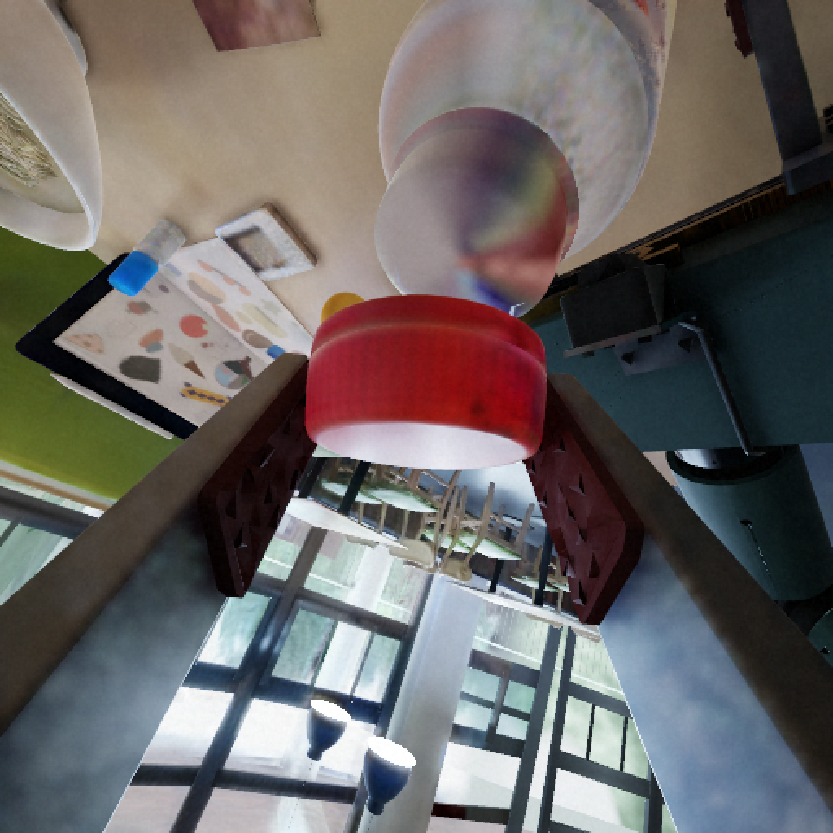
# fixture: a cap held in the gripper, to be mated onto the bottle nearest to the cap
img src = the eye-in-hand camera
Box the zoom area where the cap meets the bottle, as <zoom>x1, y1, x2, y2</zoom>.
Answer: <zoom>160, 110, 630, 580</zoom>
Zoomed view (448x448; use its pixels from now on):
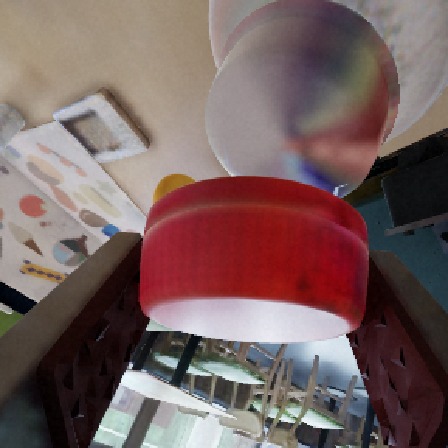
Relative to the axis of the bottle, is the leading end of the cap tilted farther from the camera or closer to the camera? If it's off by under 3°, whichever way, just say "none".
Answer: Closer
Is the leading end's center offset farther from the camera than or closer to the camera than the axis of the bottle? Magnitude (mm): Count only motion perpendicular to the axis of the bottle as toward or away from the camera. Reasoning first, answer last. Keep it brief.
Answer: Leading end at (255, 238), bottle at (285, 145)
Gap along the axis ≈ 20.3 mm
Pushed straight on, it lands at (285, 164)
Its miss has a component of 17.7 px farther from the camera
Scale that way ≈ 3.67 px/mm
Offset = 17.7 / 3.67 = 4.8 mm
So: 4.8 mm farther
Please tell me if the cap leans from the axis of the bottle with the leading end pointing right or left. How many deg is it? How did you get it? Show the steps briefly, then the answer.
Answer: Leading end at (255, 238)
10 mm back along its center line: (252, 287)
If it were straight, that would be at (238, 282)
The difference has a component of 15.5 px right
At about 5.44 px/mm, that's 15.5 / 5.44 = 2.8 mm
Its back end leans asin(2.8 / 10) = 16° that way, so its leading end points left
So: 16° left
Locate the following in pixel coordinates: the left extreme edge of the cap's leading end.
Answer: (147, 224)
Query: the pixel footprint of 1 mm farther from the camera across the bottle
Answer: 3.9
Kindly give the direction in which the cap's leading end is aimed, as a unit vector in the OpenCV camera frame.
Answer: [0.07, -0.95, 0.29]
